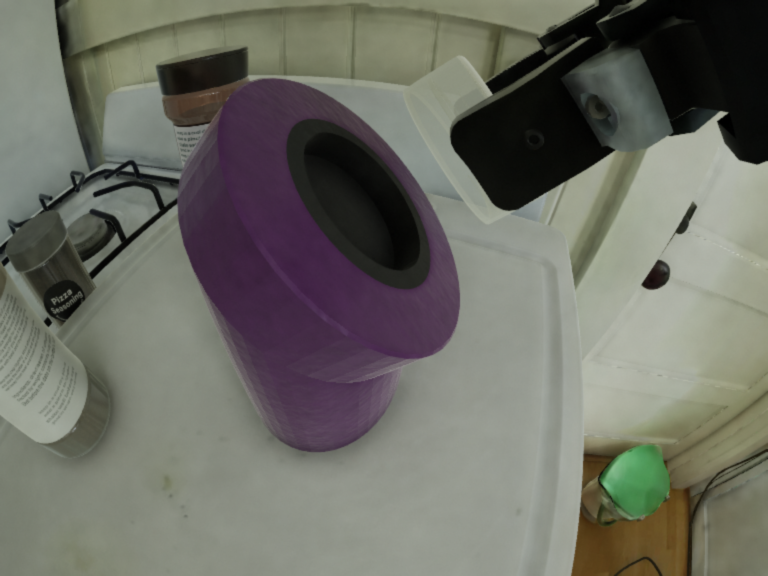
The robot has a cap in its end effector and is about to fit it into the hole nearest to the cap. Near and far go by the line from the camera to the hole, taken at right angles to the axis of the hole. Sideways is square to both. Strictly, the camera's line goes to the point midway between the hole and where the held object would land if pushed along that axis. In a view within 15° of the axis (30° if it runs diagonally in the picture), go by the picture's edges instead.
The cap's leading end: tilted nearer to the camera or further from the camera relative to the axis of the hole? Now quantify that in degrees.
1° nearer
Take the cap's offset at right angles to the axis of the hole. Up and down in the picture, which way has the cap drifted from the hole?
Down
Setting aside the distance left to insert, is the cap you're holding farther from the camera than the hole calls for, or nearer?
Farther
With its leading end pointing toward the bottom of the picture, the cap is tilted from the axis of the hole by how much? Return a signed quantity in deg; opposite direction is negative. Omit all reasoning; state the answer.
-3
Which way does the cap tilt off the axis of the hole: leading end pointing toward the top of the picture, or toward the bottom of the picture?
Up
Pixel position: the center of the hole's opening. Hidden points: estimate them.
(368,196)
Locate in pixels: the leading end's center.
(450,154)
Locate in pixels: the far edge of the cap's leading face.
(458,148)
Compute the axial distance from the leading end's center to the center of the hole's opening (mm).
25
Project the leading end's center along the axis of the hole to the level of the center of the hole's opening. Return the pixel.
(382,201)
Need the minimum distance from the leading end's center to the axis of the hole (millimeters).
7
